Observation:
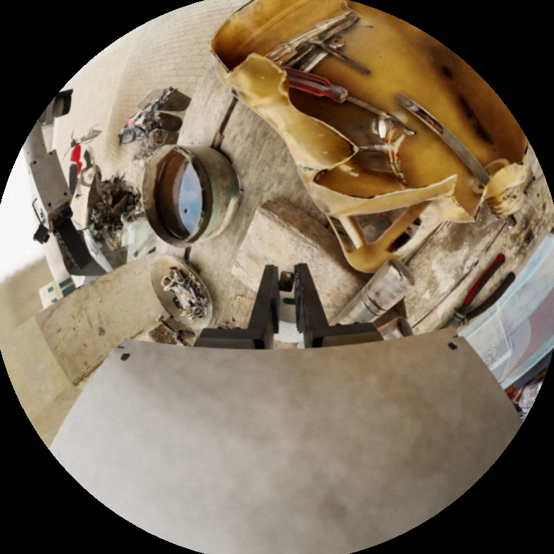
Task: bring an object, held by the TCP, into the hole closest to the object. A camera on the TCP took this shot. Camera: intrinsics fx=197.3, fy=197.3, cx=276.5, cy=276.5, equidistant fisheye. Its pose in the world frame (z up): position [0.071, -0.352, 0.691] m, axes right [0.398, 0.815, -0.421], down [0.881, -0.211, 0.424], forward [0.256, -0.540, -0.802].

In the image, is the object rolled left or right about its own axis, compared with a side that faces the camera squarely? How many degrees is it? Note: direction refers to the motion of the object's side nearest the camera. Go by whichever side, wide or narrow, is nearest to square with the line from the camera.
Can't tell exactly from this view: probably between 16 degrees left and 13 degrees right. I'd look again from closer, or from another side.
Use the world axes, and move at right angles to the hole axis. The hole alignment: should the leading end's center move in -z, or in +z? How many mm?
4.3 mm -z
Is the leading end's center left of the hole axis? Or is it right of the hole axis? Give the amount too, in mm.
7.3 mm left
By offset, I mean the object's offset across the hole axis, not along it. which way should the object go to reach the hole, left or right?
right
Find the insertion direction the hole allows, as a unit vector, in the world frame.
[0.82, -0.57, 0.00]
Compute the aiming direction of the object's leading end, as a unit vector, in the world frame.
[0.82, -0.57, 0.06]
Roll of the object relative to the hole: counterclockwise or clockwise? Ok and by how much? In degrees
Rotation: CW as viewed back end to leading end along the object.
Unclear from this view: probably between 12 degrees clockwise and 18 degrees counterclockwise. I'd look again from closer, or from another side.
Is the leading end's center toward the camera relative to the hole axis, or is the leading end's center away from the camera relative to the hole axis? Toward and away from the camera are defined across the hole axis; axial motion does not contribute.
Toward
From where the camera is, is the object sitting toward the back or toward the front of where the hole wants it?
front
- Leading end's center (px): (284, 290)
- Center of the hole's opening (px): (291, 301)
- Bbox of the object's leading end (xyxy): [277, 287, 291, 293]
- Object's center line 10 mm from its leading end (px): (287, 279)
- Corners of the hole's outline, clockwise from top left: (284, 297), (298, 299), (299, 305), (283, 303)
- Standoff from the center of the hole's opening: 11.1 mm
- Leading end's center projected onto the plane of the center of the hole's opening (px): (282, 301)
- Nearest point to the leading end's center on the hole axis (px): (294, 290)
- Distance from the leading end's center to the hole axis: 7.7 mm
